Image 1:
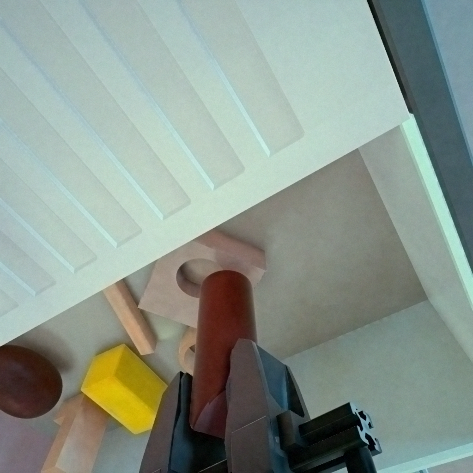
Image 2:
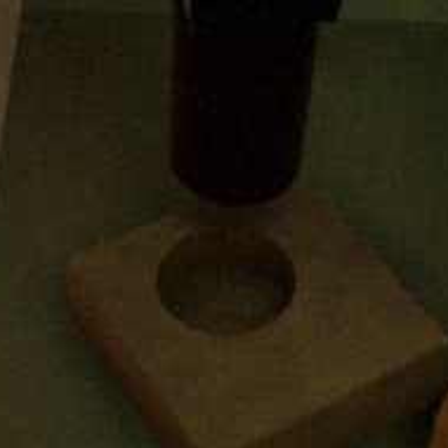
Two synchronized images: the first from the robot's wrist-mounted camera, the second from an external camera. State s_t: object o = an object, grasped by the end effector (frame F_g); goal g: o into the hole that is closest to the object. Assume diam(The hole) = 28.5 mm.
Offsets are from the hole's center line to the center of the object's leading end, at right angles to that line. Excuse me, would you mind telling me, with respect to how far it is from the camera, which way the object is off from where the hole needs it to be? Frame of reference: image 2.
Too far from the camera
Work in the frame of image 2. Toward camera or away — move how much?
16.5 mm toward the camera.
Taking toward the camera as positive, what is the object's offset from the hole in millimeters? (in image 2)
-16.5 mm
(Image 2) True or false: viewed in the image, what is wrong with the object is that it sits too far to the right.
True
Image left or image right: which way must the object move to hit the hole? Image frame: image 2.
Image left
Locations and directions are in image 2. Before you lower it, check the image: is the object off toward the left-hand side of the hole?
No
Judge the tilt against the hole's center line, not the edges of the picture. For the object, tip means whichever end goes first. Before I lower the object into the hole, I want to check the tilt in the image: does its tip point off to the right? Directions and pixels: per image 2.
No
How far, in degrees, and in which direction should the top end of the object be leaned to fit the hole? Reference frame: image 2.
4° to the left
